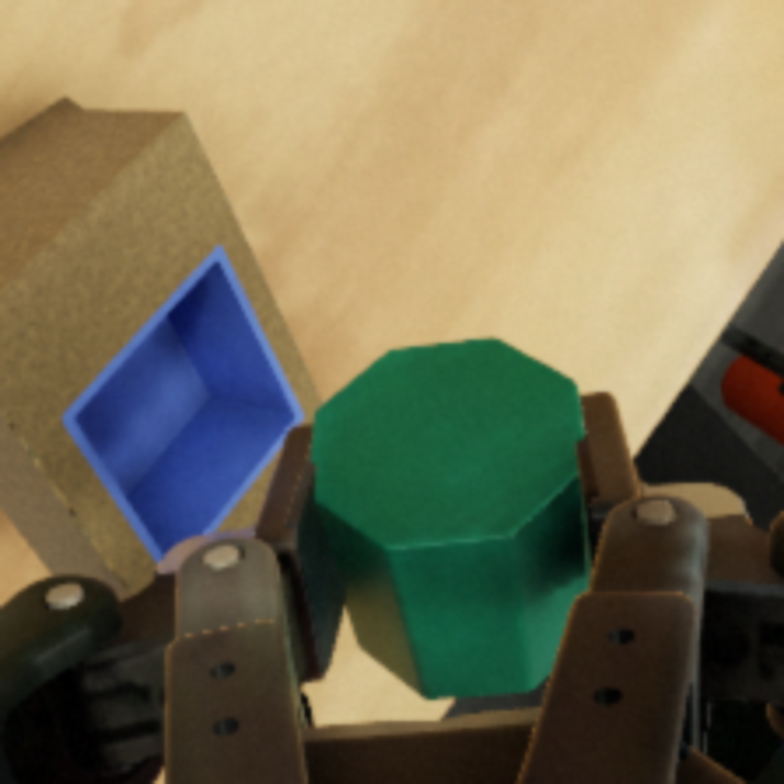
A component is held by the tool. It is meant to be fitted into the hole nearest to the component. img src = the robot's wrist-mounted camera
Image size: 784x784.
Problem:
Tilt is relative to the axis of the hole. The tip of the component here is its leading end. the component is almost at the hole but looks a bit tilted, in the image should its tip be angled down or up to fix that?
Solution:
its tip should be angled down.
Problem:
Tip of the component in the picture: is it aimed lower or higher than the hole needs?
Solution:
higher
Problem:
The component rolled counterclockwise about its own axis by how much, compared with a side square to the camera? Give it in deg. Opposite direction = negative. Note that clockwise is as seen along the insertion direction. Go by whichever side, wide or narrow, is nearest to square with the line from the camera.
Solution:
-27
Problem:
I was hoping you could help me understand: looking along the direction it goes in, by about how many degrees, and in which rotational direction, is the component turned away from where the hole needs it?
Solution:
3° clockwise
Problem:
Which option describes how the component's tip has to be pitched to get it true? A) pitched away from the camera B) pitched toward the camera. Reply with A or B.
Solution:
B
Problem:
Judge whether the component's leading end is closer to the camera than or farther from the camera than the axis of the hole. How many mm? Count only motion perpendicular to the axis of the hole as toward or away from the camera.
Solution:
farther, 1.2 mm
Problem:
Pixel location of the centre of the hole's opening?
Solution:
[194, 417]
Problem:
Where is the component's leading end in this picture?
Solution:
[374, 463]
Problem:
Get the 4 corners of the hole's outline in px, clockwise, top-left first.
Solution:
[217, 258], [296, 417], [173, 570], [73, 418]
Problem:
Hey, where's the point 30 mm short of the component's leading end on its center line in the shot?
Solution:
[519, 559]
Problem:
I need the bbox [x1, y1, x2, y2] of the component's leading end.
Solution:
[304, 341, 432, 573]
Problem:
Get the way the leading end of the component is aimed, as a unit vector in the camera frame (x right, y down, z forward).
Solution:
[-0.64, -0.47, 0.61]
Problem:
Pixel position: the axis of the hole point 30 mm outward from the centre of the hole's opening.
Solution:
[330, 452]
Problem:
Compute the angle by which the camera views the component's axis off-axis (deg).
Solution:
55°
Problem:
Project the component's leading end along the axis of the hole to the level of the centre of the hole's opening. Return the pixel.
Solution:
[199, 417]
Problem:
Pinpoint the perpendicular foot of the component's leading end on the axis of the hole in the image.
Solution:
[369, 463]
